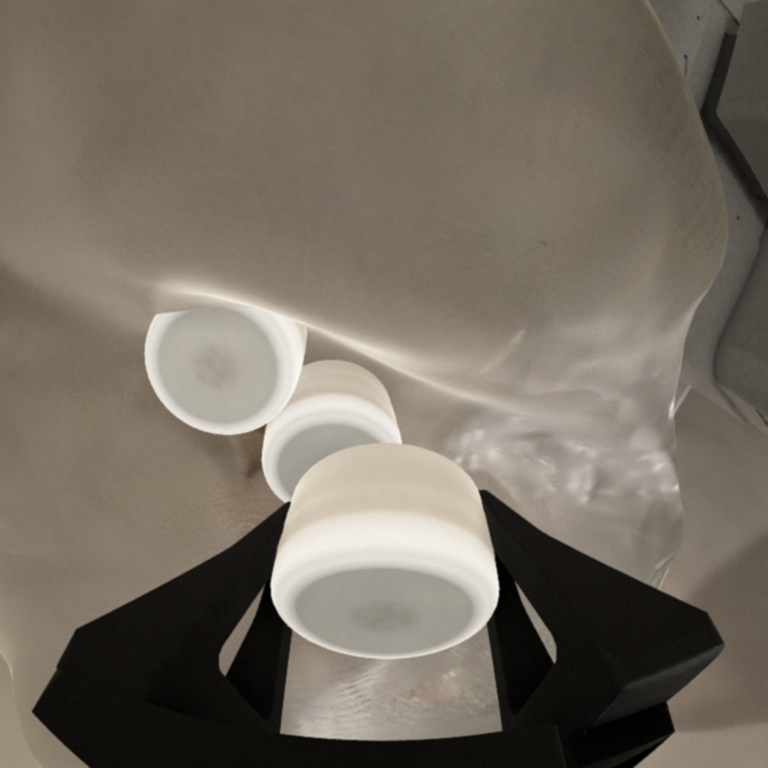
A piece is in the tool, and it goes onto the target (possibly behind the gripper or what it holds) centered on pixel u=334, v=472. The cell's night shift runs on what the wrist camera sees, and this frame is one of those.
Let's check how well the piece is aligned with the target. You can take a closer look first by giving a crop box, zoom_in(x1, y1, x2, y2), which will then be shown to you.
zoom_in(190, 240, 580, 630)
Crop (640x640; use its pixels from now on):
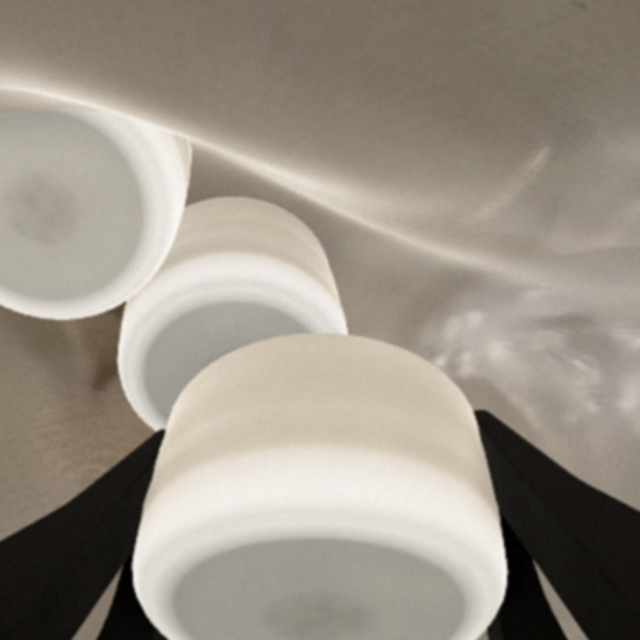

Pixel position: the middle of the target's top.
(237, 380)

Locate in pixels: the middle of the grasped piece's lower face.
(322, 460)

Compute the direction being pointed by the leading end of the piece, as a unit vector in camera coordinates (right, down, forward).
[0.02, -0.44, 0.90]

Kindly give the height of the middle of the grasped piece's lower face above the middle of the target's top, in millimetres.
33.7

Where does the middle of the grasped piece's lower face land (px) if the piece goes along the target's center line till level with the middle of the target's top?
(299, 347)

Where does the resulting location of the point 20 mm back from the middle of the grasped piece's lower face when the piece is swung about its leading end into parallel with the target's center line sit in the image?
(341, 553)

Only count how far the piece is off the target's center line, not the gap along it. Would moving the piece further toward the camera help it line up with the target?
No

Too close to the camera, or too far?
Too close.

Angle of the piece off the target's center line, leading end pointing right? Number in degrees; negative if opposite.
9

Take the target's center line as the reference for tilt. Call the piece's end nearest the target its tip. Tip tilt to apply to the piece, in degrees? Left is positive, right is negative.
+9°

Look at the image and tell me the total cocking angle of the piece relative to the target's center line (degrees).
9
